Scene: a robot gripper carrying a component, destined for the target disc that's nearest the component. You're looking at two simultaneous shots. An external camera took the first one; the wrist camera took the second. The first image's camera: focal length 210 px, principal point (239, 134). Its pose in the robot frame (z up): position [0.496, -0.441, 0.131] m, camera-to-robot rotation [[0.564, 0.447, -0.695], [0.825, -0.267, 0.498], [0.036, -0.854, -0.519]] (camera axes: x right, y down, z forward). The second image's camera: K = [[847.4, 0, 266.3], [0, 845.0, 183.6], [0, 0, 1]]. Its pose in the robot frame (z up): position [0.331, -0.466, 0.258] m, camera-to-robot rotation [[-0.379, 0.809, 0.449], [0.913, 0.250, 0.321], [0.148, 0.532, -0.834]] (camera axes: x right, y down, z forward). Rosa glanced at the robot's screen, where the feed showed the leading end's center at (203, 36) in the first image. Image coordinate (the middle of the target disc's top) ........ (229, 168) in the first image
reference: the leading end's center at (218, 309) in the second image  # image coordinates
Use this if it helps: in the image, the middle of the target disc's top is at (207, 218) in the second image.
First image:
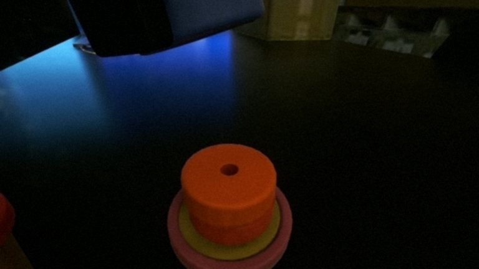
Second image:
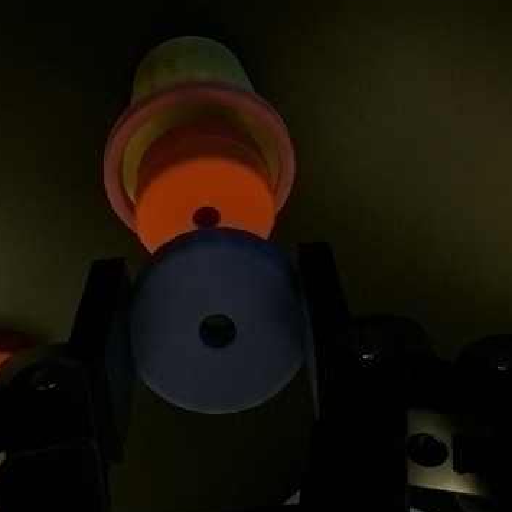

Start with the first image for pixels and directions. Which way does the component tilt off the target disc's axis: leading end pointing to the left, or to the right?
Right

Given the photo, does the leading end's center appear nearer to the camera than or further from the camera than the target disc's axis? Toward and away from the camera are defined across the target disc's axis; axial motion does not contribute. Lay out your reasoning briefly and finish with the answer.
The first image: leading end at (203, 36), target disc at (229, 168)
The second image: leading end at (218, 309), target disc at (207, 218)
Let g be the gap along the axis, d the offset away from the first image's camera, and s the offset to the right in the first image
s ≈ -7.9 mm
In the first image it looks 37.7 mm out along the axis: 0.76 g + 0.65 d + 0.04 s = 37.7
In the second image it looks 19.2 mm out along the axis: 0.57 g - 0.45 d + 0.69 s = 19.2
Solving: g = 46.5 mm, d = 4.1 mm
=> Further

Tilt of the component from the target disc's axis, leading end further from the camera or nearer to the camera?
Nearer
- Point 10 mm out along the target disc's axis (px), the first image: (229, 147)
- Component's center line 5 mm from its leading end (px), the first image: (196, 17)
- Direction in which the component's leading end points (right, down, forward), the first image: [0.29, 0.86, 0.41]
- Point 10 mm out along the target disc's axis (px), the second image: (210, 241)
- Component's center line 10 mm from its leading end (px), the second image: (217, 329)
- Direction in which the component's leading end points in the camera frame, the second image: [-0.05, -0.23, 0.97]
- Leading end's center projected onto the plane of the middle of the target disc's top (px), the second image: (199, 190)
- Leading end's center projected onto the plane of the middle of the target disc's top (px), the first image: (209, 162)

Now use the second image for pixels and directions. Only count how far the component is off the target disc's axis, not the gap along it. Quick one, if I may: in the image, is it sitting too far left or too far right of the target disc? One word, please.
left

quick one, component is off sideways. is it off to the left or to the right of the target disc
to the left

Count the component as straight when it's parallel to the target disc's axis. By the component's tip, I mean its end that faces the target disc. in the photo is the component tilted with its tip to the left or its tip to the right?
right
